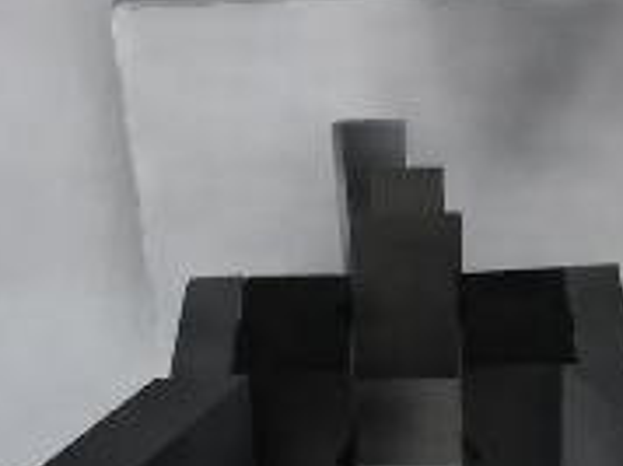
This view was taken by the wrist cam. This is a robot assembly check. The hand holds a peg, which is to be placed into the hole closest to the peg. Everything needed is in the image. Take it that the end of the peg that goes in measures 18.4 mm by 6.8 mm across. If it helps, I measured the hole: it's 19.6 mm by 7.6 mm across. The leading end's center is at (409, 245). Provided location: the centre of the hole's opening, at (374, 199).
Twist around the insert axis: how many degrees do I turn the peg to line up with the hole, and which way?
2°, counterclockwise

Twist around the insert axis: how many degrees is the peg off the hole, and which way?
2°, clockwise

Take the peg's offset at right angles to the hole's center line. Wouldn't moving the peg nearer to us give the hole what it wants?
No

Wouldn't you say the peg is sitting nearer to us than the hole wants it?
Yes

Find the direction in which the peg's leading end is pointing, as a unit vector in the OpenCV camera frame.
[-0.03, -0.46, 0.89]

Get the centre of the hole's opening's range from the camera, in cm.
19.5 cm

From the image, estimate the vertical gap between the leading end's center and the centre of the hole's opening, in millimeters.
13

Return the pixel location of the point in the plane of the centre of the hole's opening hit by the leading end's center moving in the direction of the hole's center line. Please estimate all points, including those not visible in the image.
(410, 172)

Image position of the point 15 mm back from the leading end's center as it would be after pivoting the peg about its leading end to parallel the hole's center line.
(409, 342)
